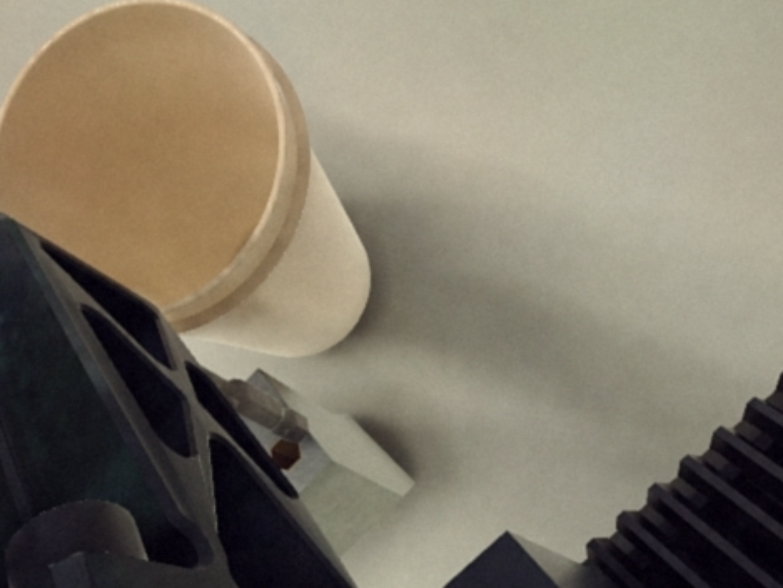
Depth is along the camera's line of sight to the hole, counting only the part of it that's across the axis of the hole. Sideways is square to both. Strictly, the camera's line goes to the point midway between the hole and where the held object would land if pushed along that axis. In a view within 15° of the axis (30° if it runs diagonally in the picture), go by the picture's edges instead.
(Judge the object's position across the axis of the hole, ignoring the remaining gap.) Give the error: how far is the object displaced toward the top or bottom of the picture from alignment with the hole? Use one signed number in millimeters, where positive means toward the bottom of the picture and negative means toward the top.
-5.8 mm
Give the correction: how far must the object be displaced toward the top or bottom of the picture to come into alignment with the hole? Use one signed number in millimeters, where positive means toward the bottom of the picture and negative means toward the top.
+5.8 mm
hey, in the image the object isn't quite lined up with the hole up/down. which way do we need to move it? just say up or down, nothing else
down
